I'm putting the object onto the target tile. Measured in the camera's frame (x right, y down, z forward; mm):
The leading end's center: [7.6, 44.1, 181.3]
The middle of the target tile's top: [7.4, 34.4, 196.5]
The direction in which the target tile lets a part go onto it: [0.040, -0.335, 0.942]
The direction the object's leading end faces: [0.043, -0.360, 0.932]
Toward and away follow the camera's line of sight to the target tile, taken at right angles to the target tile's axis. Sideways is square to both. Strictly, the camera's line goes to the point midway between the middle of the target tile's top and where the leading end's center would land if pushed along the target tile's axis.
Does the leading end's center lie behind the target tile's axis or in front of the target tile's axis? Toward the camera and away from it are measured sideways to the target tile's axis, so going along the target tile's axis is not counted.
behind
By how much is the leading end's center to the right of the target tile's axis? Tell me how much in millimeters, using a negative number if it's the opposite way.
0.9
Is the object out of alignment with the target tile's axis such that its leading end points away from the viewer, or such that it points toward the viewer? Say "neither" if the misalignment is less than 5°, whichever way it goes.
neither
